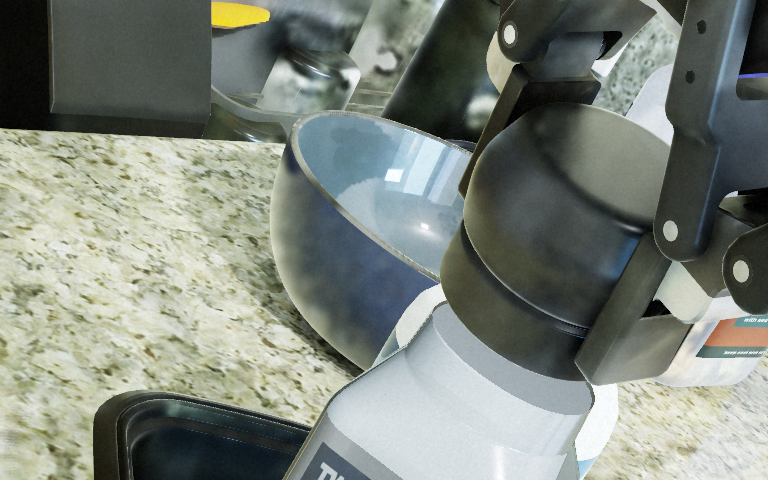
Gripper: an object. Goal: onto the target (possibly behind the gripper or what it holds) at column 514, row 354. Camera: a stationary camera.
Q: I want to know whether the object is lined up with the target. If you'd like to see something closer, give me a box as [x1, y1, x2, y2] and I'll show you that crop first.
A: [348, 60, 768, 480]
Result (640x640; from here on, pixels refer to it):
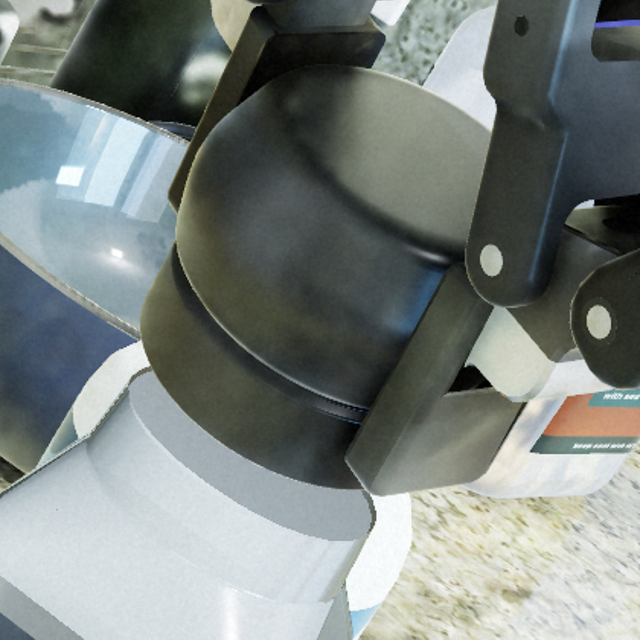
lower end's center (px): (285, 375)

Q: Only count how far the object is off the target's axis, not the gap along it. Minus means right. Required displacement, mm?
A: -2 mm

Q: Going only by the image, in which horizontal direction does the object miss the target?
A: Leftward
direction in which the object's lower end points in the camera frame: [-0.36, 0.74, 0.57]
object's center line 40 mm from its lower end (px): (407, 167)
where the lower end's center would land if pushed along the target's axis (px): (250, 430)

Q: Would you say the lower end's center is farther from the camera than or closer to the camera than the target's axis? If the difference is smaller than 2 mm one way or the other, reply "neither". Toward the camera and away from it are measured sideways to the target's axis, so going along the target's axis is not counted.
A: farther

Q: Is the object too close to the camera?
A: No.
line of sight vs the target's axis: 68°
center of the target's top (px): (254, 448)

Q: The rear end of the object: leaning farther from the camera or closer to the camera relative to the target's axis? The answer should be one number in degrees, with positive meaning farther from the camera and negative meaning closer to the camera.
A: -15

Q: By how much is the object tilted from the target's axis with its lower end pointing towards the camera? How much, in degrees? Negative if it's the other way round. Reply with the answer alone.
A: -15

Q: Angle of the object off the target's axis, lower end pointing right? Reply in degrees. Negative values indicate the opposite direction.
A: 1
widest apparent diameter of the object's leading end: 322 px
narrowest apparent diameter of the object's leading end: 181 px
